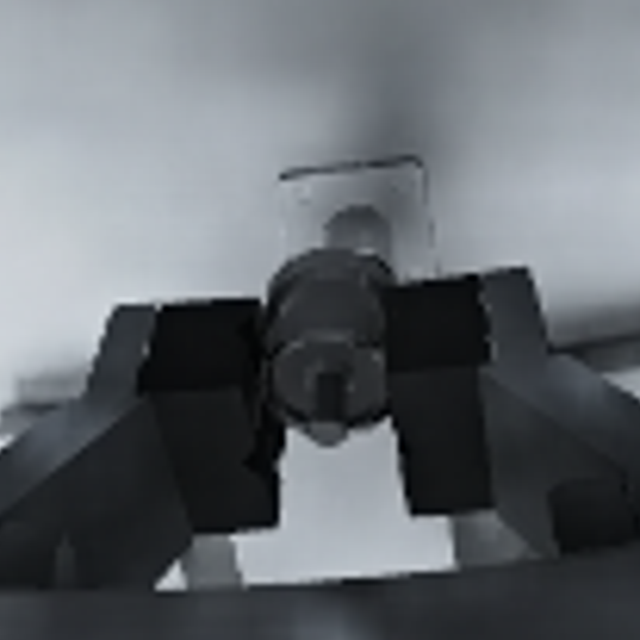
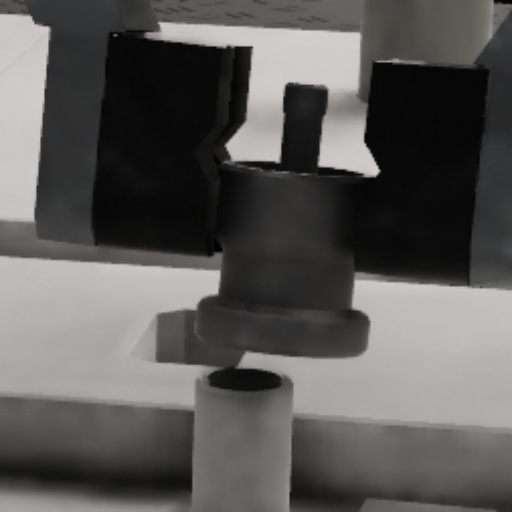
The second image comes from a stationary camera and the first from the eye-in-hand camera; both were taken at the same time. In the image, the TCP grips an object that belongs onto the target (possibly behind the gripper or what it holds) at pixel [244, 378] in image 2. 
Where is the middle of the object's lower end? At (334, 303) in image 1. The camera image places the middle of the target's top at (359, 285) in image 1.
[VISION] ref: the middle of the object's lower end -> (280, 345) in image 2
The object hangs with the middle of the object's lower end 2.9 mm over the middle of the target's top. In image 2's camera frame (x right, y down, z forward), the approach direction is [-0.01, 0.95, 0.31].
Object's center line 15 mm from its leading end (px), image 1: (329, 388)
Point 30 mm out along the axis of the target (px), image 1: (364, 420)
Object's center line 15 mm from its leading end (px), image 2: (298, 168)
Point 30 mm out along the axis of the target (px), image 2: (256, 27)
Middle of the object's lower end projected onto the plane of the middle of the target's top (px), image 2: (279, 379)
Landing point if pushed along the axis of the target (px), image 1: (334, 293)
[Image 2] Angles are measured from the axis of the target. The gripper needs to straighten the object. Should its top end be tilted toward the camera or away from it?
toward
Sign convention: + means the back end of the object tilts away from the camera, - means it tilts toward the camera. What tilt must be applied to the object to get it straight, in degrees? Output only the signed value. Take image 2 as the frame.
-9
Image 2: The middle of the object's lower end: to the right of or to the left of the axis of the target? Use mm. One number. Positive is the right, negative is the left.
+2.9
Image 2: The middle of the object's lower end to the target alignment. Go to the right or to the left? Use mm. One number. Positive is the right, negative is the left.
-2.9
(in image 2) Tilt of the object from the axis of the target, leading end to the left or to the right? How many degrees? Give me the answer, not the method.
4° left
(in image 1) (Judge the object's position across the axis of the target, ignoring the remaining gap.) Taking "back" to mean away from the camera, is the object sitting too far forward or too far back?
too far back
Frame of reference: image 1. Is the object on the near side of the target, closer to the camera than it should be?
No
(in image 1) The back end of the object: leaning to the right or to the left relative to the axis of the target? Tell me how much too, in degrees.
1° left
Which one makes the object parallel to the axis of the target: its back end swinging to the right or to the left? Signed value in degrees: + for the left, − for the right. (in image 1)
-1
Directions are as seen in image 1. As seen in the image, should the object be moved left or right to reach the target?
Right
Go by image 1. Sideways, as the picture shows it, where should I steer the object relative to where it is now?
Further right
